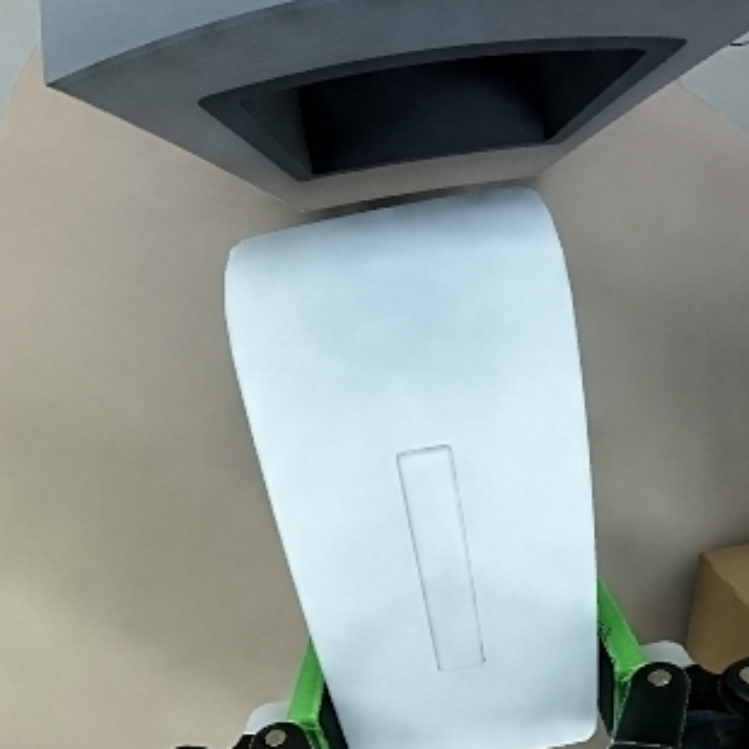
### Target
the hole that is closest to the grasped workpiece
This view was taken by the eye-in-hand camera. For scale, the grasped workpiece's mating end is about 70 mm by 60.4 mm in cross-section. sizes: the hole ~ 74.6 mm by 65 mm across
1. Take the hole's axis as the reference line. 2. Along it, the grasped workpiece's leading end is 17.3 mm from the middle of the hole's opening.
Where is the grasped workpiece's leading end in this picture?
(384, 214)
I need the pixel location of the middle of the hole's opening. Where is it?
(438, 120)
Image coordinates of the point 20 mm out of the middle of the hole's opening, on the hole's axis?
(454, 211)
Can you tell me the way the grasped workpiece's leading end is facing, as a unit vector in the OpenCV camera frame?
[-0.19, -0.94, -0.29]
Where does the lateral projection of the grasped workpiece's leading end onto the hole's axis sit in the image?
(452, 198)
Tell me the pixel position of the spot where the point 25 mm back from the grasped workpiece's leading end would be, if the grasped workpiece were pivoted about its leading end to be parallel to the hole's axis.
(403, 323)
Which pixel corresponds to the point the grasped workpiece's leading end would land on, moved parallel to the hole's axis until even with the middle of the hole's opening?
(371, 140)
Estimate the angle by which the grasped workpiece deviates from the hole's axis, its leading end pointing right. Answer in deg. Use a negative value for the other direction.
-1
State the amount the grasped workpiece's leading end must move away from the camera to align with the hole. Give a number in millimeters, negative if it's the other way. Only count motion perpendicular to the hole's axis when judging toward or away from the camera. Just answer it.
-8
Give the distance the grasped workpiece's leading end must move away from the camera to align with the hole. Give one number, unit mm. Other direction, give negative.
-8
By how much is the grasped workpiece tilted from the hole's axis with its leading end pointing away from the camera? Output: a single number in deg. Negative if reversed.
-1
